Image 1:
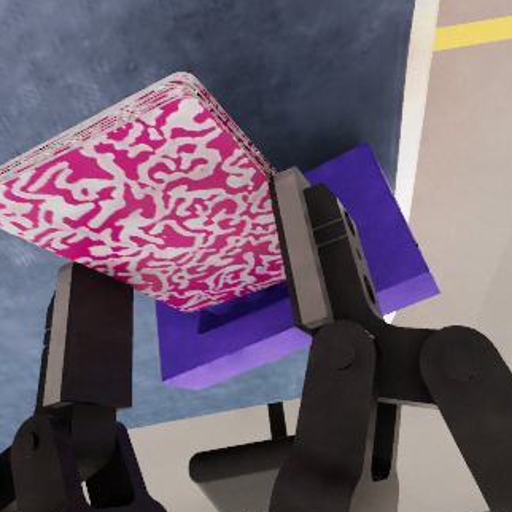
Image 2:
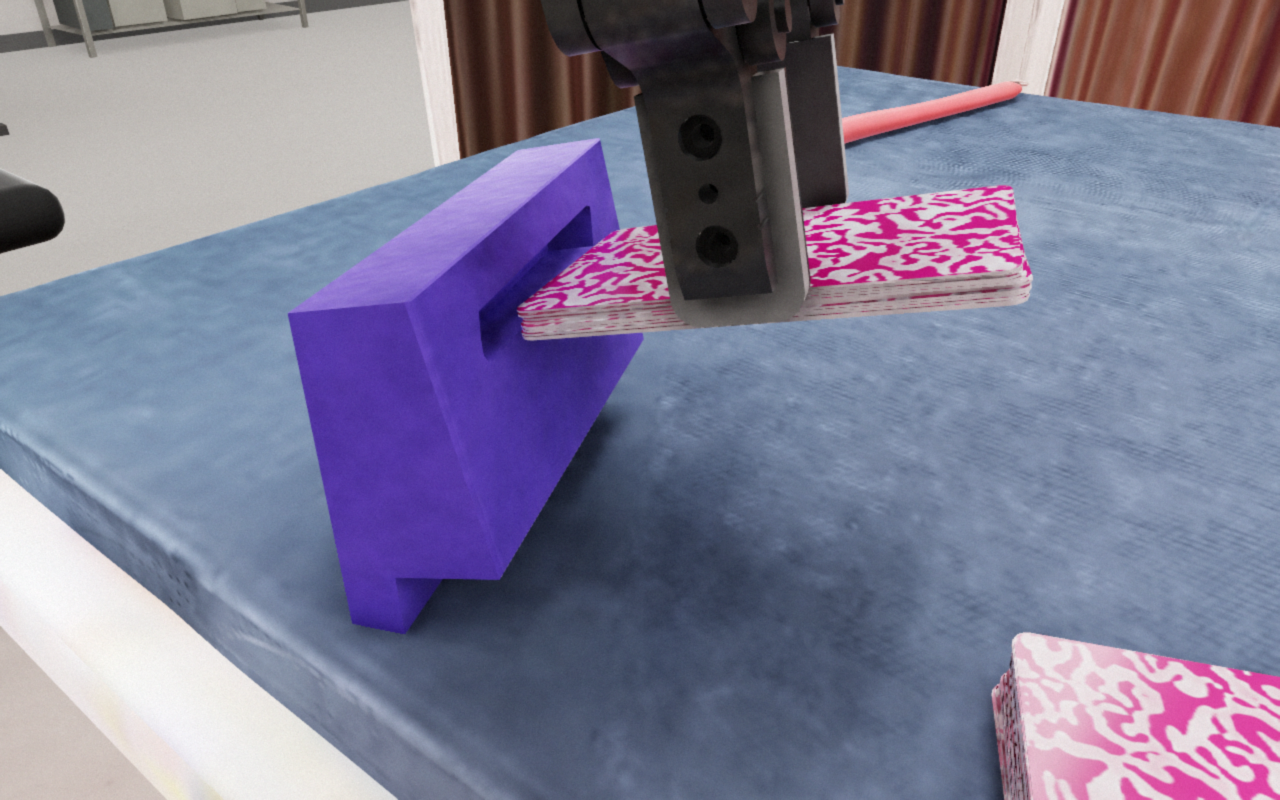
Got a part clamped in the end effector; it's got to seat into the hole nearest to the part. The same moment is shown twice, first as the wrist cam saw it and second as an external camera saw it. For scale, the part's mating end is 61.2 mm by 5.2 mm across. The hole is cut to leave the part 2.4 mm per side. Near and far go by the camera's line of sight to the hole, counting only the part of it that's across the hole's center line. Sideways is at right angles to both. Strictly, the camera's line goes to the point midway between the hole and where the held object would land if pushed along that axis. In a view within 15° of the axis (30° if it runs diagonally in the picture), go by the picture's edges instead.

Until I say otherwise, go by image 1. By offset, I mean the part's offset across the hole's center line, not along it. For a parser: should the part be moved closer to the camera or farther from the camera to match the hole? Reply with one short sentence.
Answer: It should be moved closer to the camera.
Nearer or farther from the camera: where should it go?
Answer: nearer
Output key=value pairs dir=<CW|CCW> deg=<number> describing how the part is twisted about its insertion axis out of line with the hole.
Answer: dir=CW deg=4
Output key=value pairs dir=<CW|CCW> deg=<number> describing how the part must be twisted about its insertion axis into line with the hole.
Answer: dir=CCW deg=4
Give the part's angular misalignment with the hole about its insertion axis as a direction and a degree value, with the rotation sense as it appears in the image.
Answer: clockwise 4 deg
